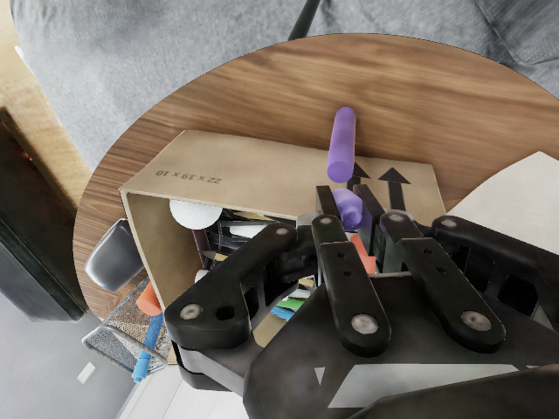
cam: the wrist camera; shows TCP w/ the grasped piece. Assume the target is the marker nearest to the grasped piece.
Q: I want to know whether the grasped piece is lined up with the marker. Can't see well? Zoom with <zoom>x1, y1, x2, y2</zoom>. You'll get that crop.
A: <zoom>250, 130, 390, 270</zoom>
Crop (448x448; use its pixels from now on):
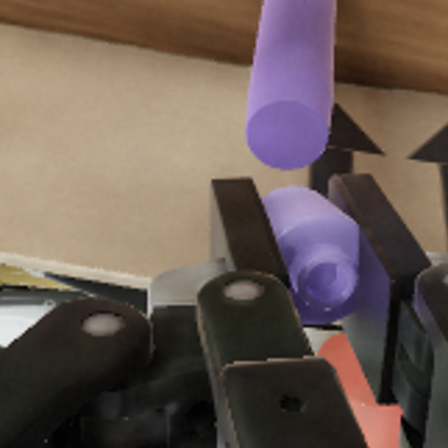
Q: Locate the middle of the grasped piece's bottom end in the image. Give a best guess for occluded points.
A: x=290, y=229
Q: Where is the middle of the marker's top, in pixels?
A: x=286, y=136
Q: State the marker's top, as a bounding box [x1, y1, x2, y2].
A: [245, 99, 327, 170]
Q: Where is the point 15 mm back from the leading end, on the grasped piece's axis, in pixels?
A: x=308, y=259
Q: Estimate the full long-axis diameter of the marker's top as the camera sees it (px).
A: 83 px
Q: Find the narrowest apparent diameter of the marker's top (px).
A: 71 px
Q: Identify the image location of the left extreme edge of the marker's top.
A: x=245, y=131
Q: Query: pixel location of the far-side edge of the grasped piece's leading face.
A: x=287, y=273
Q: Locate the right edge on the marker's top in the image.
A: x=328, y=140
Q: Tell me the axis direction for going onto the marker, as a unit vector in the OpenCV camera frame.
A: [0.22, -0.60, 0.76]
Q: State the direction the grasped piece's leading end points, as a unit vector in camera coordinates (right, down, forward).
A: [-0.01, -0.33, 0.94]
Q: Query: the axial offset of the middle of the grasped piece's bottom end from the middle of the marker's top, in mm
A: 26.3 mm
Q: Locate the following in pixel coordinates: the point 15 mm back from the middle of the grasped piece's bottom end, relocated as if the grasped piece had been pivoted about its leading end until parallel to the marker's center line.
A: x=283, y=284
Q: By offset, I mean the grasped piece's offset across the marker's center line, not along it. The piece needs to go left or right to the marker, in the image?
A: Left
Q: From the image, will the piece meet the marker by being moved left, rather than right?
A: Yes
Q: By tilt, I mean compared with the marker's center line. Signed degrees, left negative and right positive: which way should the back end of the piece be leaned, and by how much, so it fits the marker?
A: -12.7°
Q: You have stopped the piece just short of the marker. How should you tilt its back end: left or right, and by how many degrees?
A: Left, 12.7°
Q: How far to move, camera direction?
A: 2.5 mm toward the camera.
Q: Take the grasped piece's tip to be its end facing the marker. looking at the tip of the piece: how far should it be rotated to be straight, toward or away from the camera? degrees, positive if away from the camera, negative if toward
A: -19.4°
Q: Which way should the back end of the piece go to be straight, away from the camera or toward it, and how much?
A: Away from the camera, 19.4 degrees.
